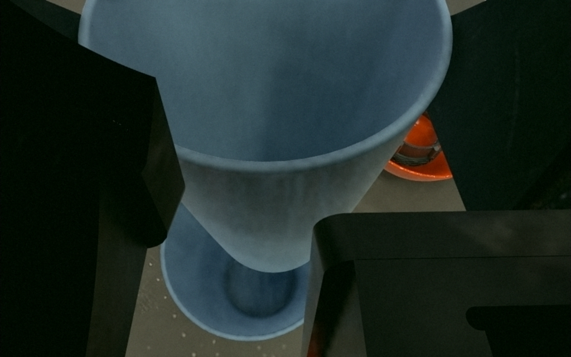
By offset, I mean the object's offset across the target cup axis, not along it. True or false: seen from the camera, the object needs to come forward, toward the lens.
True
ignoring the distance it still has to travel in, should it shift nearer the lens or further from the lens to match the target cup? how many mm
nearer the lens, 11.2 mm
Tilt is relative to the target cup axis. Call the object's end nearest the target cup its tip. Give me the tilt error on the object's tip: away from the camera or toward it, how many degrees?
Toward the camera, 5°
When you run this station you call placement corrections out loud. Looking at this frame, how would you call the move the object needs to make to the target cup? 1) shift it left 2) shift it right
1
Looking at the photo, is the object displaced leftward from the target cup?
No
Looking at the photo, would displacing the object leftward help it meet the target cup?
Yes
